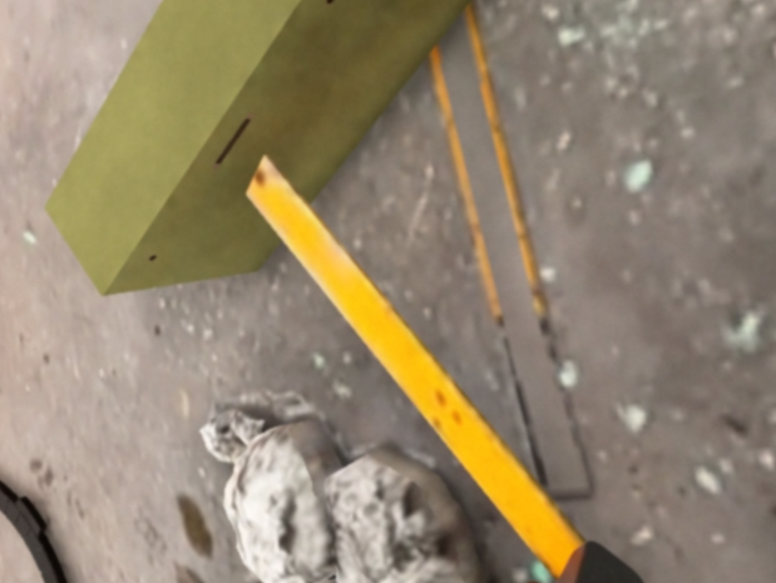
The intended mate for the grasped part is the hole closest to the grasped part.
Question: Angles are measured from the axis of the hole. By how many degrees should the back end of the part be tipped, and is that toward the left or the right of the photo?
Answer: 1.6°, toward the left.
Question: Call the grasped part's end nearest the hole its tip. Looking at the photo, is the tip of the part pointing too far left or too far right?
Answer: It's pointing too far left.
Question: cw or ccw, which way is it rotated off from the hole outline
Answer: ccw
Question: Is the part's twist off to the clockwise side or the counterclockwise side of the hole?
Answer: counterclockwise
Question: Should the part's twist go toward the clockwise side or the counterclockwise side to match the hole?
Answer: clockwise
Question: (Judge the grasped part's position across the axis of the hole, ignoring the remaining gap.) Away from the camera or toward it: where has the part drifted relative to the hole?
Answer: Away from it
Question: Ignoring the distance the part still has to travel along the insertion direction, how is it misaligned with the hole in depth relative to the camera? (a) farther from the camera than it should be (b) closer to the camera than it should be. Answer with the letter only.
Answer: a
